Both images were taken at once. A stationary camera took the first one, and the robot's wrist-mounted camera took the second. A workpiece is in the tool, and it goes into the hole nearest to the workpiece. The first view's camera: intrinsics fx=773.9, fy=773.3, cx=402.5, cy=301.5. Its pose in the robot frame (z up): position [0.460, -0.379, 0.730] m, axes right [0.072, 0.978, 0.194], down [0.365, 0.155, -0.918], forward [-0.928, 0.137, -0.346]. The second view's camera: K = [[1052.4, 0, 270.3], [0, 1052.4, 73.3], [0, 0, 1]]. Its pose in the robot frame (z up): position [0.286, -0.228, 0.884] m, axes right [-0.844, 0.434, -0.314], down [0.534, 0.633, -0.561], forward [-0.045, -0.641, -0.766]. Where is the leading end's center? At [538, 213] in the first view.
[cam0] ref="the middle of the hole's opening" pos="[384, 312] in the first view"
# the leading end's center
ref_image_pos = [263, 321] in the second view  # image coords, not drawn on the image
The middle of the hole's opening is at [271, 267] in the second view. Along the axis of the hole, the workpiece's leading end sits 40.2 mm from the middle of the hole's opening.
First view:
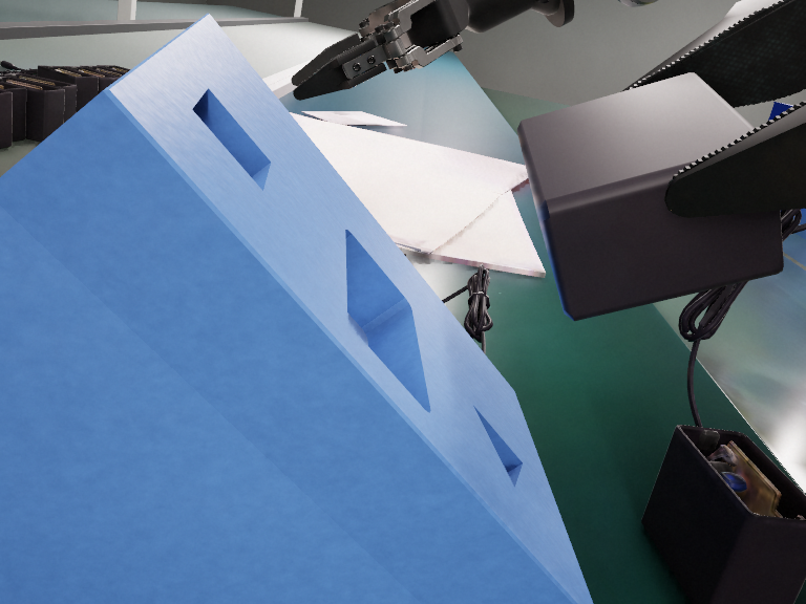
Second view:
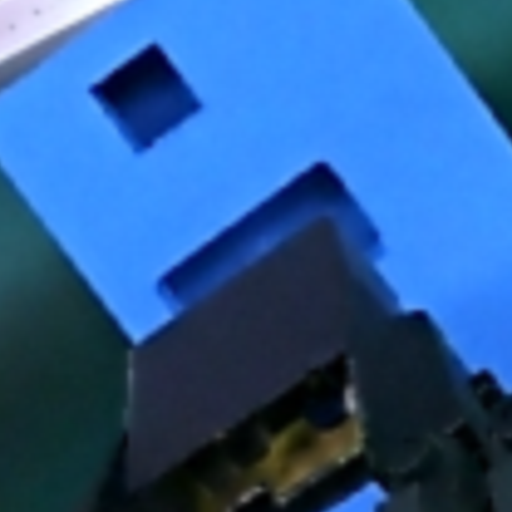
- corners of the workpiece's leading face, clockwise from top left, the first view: [513, 118], [538, 207], [567, 328], [537, 218]
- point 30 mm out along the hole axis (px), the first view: [495, 236]
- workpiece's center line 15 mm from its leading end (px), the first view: [609, 195]
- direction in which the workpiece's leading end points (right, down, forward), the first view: [-0.95, 0.24, 0.18]
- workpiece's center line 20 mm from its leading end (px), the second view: [274, 386]
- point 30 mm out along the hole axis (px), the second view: [274, 299]
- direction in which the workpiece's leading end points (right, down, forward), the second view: [-0.11, -0.37, 0.92]
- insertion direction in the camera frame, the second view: [-0.02, -0.04, 1.00]
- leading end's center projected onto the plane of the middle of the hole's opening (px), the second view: [261, 275]
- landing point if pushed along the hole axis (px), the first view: [385, 318]
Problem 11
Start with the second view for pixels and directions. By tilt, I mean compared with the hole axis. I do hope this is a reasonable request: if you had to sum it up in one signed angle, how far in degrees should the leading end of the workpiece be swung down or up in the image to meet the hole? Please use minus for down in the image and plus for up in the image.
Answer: -19.6°
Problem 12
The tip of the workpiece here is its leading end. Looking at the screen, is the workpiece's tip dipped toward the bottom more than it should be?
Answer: No
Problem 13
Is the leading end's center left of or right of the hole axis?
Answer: left
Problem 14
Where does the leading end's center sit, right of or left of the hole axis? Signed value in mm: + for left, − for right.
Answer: 2.5
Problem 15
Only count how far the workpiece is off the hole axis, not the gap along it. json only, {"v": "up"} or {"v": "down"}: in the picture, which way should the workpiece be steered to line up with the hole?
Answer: {"v": "up"}
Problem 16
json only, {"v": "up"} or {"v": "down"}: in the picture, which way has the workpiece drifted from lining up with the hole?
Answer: {"v": "down"}
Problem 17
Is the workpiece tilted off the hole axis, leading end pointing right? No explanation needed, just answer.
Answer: no
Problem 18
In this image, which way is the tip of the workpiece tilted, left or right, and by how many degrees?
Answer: Left, 5.1 degrees
